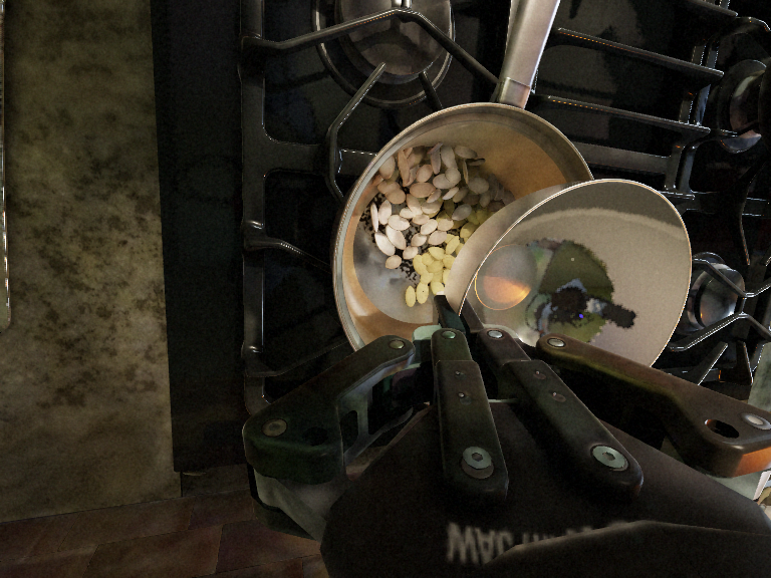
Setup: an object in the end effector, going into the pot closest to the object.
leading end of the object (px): [505, 277]
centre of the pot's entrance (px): [483, 267]
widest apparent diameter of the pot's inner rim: 303 px
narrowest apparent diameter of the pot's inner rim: 259 px
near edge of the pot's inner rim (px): [343, 222]
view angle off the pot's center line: 33°
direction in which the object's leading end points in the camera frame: [-0.27, -0.36, 0.89]
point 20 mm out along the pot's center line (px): [503, 273]
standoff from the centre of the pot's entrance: 9 mm
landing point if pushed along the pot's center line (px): [497, 274]
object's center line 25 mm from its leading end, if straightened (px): [534, 286]

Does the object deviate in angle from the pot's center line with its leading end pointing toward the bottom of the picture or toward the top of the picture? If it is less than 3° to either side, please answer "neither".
up

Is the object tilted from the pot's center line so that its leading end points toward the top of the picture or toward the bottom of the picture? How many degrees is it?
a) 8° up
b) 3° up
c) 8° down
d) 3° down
a

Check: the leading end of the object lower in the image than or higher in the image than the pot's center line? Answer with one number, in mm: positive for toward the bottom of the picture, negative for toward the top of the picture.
1

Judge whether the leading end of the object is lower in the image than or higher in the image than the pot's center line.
lower

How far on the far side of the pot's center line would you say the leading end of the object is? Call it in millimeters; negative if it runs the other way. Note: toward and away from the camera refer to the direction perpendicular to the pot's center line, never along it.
11
